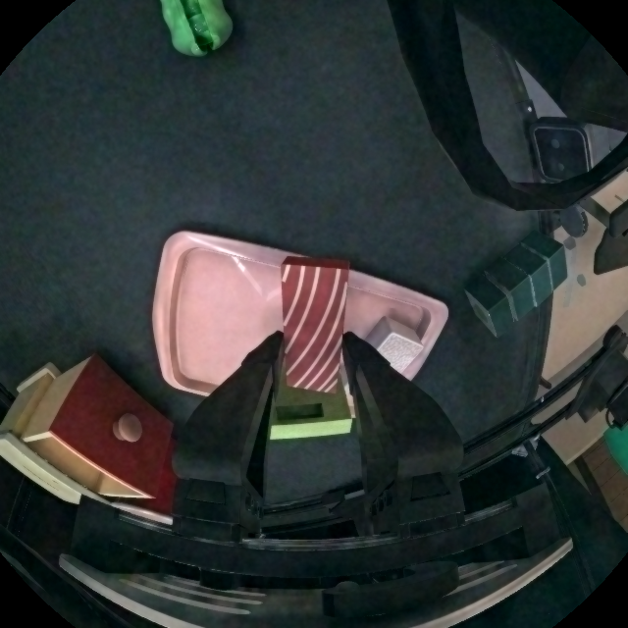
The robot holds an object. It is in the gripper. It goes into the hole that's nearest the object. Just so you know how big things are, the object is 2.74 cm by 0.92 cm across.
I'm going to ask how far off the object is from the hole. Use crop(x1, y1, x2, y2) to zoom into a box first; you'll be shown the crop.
crop(210, 210, 430, 430)
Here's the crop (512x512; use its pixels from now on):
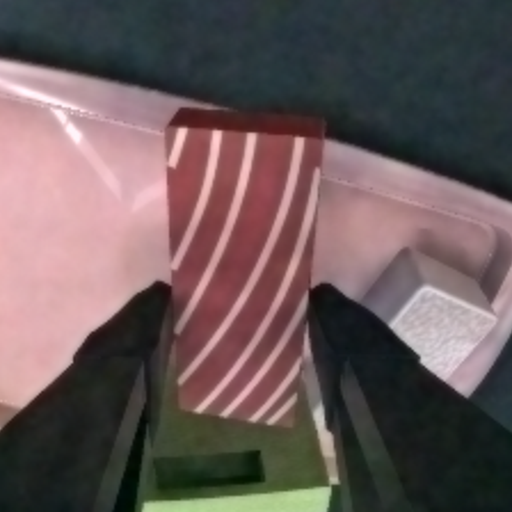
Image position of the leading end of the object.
x=238, y=405
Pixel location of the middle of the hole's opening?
x=208, y=470
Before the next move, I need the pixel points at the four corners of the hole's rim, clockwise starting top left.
x=152, y=457, x=260, y=450, x=266, y=482, x=153, y=490
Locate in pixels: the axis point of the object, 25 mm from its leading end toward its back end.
x=241, y=328
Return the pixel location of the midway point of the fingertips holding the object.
x=238, y=290
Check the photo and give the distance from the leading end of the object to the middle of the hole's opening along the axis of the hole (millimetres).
21
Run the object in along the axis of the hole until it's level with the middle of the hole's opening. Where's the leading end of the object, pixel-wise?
x=239, y=456
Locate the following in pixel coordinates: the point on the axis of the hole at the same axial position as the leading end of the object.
x=205, y=419
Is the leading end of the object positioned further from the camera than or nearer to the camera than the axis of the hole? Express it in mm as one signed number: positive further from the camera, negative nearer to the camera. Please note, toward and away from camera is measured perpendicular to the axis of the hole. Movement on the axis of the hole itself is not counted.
+4
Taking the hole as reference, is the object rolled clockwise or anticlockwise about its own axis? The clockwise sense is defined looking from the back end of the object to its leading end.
clockwise
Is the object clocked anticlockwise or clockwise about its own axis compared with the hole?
clockwise
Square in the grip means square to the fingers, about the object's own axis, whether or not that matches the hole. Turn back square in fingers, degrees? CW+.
-11°
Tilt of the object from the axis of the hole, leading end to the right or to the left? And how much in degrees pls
1° left
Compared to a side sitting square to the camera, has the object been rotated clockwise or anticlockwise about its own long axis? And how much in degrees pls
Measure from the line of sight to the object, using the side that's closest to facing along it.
9° clockwise
